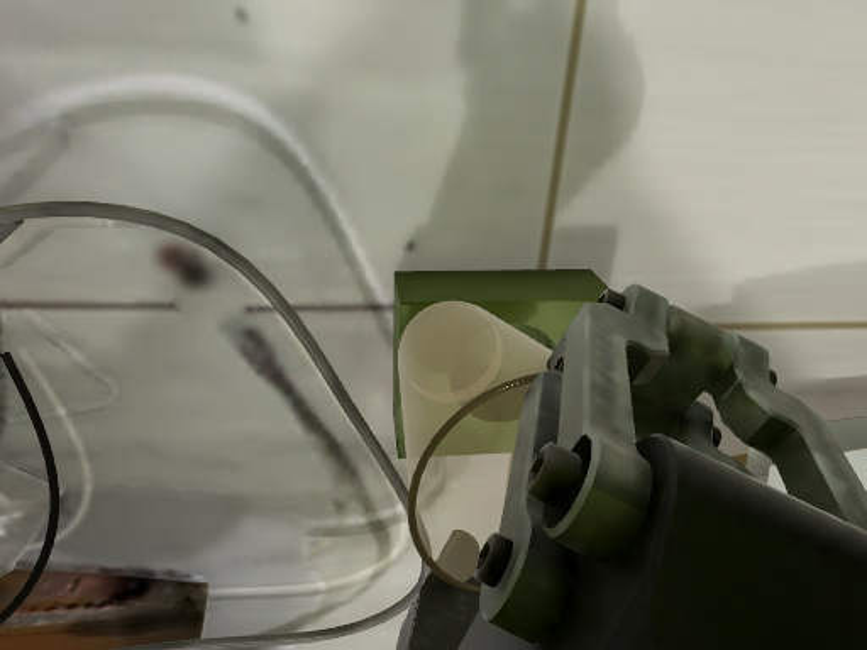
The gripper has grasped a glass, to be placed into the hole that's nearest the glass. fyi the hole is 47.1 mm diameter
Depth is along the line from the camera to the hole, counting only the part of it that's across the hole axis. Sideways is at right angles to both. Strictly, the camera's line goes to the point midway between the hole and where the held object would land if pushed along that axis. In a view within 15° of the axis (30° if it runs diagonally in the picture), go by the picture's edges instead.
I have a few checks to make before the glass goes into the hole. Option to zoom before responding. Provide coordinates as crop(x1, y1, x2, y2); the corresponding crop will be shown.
crop(180, 160, 560, 540)
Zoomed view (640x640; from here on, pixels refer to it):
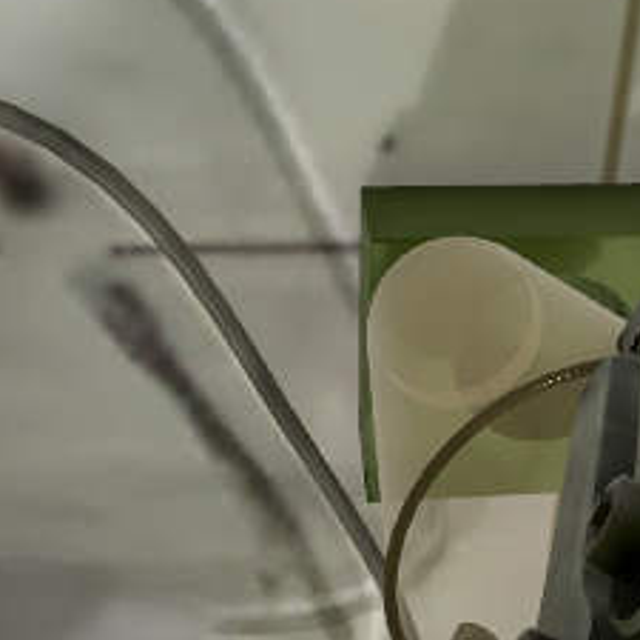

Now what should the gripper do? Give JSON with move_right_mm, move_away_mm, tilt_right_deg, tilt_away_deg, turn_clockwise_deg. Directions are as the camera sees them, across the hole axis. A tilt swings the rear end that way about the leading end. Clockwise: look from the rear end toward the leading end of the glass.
{"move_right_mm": 17.7, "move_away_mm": 24.5, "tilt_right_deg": -7, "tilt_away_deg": 3, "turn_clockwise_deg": 0}
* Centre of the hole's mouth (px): [548, 361]
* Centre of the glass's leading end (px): [452, 316]
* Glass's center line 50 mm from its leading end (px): [516, 420]
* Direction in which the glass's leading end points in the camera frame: [-0.22, -0.35, 0.91]
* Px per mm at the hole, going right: 4.1
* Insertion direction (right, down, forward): [-0.12, -0.44, 0.89]
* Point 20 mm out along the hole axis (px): [569, 406]
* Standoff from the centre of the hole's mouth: 5.3 mm
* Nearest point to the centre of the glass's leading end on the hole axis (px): [554, 372]
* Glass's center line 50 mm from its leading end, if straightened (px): [491, 443]
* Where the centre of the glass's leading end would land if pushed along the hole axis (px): [448, 306]
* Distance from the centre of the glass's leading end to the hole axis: 30.2 mm
